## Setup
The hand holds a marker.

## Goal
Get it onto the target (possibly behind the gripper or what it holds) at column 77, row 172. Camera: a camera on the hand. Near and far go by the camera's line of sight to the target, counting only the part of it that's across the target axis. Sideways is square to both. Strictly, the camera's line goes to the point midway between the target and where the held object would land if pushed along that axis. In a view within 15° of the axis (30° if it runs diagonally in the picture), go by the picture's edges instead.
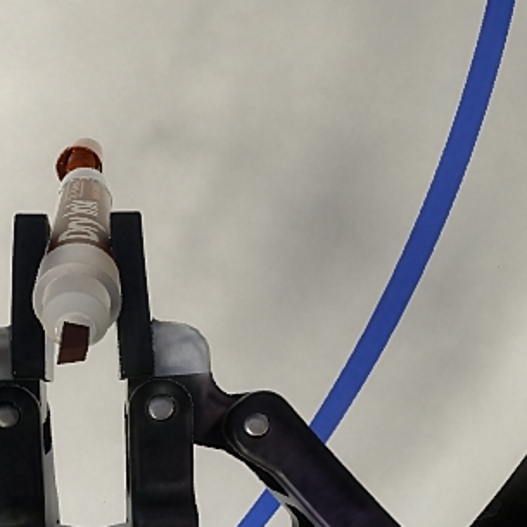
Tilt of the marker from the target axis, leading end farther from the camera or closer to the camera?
farther
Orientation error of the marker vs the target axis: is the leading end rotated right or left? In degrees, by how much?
left, 4°
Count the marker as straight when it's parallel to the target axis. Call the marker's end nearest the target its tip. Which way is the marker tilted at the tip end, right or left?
Left
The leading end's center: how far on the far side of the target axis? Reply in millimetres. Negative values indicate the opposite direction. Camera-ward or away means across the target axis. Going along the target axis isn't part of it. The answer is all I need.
1.7
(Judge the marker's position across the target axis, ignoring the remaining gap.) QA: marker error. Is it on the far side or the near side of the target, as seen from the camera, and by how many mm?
Far side, 1.7 mm
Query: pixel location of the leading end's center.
[85, 192]
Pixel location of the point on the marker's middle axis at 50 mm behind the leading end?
[82, 235]
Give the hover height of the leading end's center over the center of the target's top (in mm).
11.5 mm
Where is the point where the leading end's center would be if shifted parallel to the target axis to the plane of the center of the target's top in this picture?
[89, 182]
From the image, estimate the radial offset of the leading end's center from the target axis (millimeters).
5.9 mm
